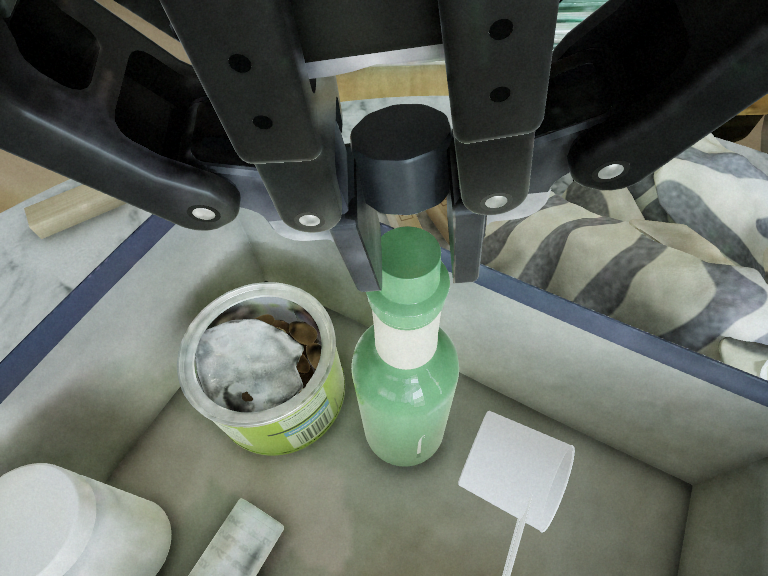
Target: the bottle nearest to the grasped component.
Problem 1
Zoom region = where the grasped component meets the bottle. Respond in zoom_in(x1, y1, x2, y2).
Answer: zoom_in(280, 90, 560, 370)
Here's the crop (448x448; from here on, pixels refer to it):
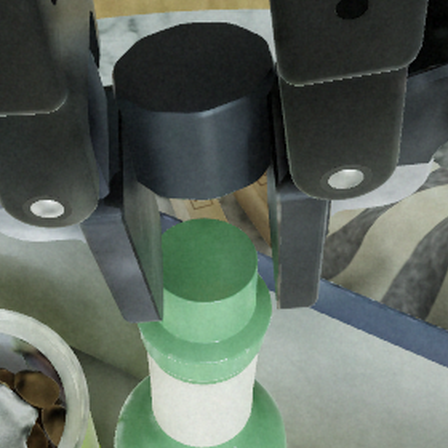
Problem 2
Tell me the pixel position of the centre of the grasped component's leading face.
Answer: [202, 151]
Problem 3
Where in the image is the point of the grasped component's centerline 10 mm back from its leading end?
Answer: [194, 95]
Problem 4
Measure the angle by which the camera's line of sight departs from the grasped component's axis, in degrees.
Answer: 52 deg
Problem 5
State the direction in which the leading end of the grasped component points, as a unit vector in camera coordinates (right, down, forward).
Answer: [0.15, 0.63, 0.76]
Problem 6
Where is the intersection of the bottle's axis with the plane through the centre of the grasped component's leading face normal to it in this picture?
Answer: [205, 135]
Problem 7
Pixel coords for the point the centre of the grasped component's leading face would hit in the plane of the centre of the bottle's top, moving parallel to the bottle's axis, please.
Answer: [201, 273]
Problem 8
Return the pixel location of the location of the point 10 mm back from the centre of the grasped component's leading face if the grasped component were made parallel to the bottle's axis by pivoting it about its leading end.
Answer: [202, 99]
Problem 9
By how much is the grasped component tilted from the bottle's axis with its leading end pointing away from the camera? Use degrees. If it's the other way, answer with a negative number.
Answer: -6
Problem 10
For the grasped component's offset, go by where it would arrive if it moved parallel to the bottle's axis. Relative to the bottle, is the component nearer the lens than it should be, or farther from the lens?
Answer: Nearer
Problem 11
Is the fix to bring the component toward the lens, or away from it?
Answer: Away from the lens, 3.5 mm.
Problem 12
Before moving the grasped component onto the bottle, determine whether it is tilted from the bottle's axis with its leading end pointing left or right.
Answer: right
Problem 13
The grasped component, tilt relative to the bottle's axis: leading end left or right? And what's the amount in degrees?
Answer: right, 7 deg
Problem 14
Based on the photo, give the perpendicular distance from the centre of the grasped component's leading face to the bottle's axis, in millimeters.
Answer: 3.5 mm
